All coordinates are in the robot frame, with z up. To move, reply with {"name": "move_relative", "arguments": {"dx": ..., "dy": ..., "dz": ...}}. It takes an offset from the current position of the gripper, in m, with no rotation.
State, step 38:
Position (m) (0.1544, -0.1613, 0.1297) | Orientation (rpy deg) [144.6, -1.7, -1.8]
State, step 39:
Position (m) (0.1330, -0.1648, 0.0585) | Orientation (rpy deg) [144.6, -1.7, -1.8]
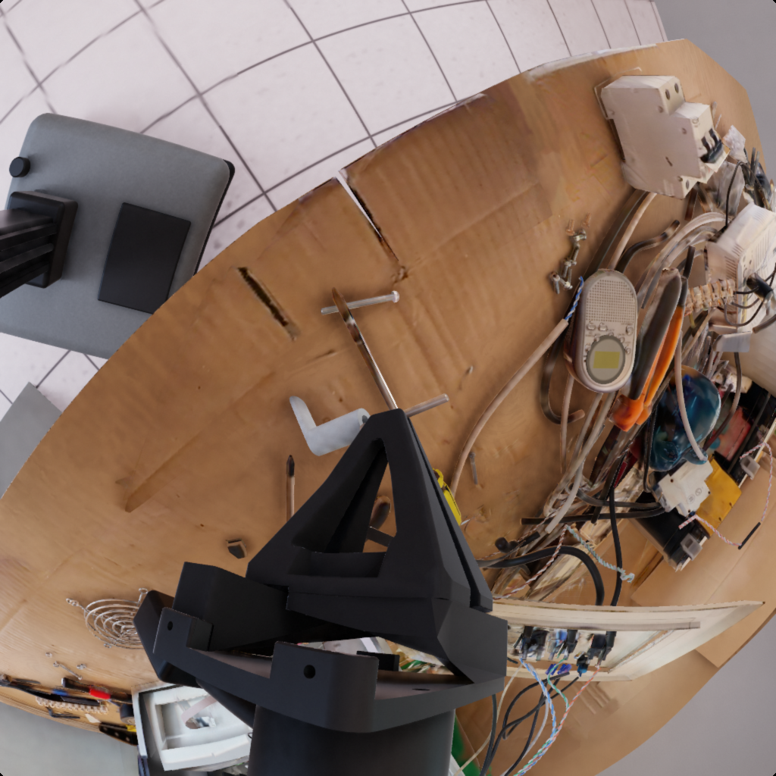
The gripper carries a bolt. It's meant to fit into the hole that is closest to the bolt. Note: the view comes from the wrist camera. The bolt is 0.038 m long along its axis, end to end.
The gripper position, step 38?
(0.1544, -0.1613, 0.1297)
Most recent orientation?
[144.6, -1.7, -1.8]
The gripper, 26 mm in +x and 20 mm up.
{"name": "move_relative", "arguments": {"dx": 0.0260, "dy": 0.0000, "dz": 0.0200}}
